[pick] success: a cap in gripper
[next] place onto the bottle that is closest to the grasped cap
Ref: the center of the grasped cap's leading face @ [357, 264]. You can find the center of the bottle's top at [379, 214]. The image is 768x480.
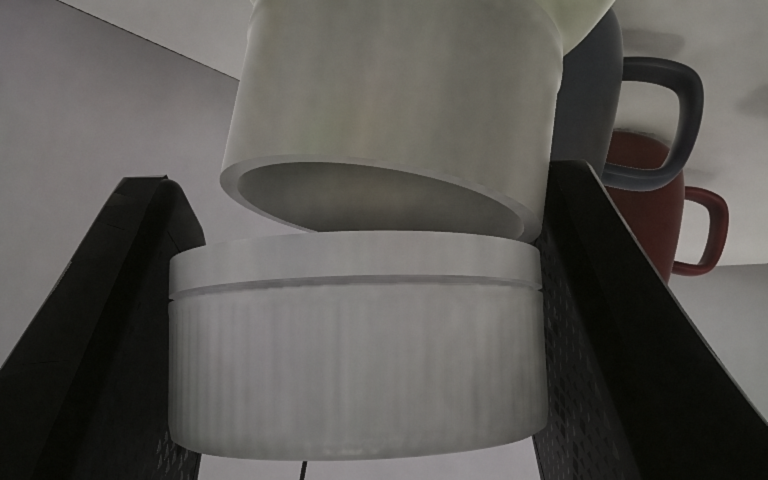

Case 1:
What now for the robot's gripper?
Swing the cap's back end 11° left and 2° to the near side, pivoting on its leading end. Shift the cap 1.5 mm right and 3.9 mm to the near side. Then slide it straight on.
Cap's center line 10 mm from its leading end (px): [359, 357]
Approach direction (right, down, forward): [0.15, -0.96, 0.22]
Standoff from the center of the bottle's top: 5.0 mm
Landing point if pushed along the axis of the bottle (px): [364, 221]
